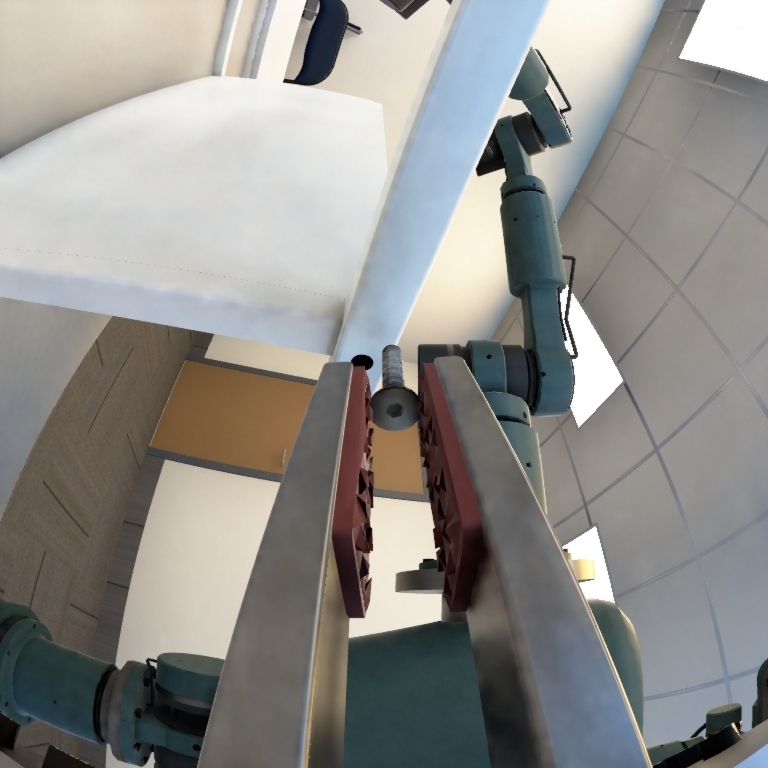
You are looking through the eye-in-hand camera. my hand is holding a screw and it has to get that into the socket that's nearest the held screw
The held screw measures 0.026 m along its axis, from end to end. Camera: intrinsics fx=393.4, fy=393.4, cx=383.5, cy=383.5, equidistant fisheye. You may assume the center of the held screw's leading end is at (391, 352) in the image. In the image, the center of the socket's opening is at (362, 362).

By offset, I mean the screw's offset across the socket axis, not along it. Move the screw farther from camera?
Yes
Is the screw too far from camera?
No
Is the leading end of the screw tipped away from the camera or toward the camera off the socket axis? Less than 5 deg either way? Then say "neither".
Away
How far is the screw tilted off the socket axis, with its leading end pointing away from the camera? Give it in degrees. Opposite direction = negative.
18
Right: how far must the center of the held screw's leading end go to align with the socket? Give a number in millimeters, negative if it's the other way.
-8
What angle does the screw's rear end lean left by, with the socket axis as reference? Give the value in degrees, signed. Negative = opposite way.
1
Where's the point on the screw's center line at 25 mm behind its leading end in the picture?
(394, 408)
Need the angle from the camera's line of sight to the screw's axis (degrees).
25 deg
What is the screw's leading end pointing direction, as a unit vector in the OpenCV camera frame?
[-0.01, -0.50, 0.87]
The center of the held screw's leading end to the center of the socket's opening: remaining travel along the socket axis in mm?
7 mm
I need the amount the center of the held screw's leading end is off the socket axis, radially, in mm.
13 mm
